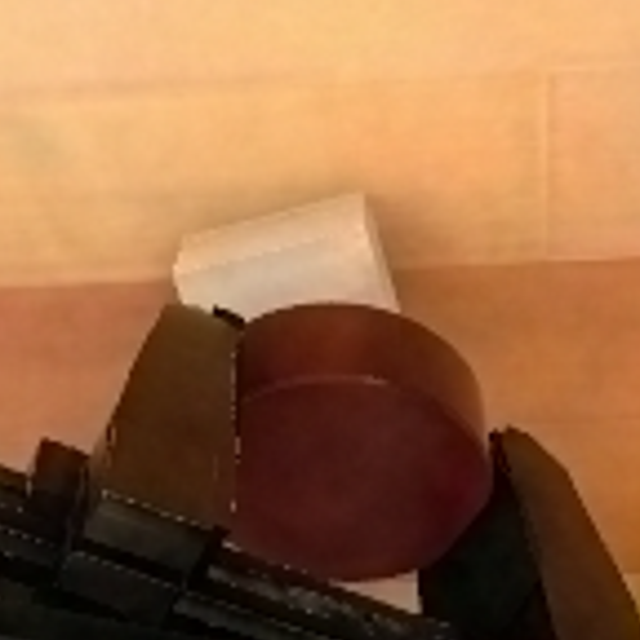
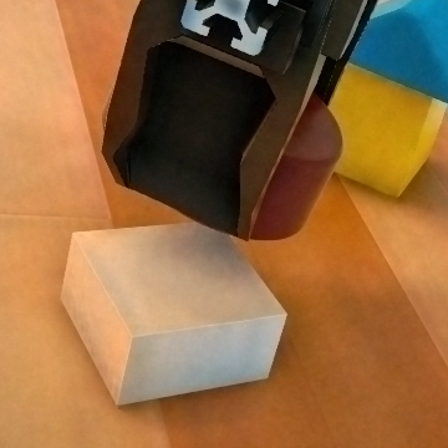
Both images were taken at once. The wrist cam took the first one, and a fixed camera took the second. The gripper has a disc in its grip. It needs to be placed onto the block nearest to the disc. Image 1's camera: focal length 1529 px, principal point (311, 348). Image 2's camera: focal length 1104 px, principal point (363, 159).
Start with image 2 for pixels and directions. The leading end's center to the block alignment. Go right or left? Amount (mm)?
0.0 mm
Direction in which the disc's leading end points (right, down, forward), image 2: [-0.52, 0.77, 0.37]
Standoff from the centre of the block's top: 18.4 mm
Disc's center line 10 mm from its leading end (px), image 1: (334, 458)
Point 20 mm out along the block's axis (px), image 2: (202, 177)
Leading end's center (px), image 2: (205, 165)
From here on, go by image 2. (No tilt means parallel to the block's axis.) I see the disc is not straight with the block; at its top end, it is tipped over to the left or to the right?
It is tipped to the right.
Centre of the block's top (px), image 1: (295, 337)
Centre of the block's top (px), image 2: (179, 272)
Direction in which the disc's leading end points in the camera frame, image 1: [0.07, -0.67, 0.74]
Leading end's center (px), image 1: (339, 407)
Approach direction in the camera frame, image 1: [0.03, -0.44, 0.90]
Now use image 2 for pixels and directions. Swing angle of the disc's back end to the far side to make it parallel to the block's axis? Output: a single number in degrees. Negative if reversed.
-2
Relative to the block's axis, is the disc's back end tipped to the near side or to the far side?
Far side
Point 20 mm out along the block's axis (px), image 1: (290, 400)
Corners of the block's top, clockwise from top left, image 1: (170, 273), (366, 224), (416, 398), (230, 442)
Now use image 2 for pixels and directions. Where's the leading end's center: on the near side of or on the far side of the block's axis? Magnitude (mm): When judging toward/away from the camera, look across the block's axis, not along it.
6.9 mm to the far side
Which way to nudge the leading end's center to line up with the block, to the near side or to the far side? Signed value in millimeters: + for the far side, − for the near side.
-6.9
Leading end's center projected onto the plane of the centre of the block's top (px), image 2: (184, 251)
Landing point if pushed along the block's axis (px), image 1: (340, 349)
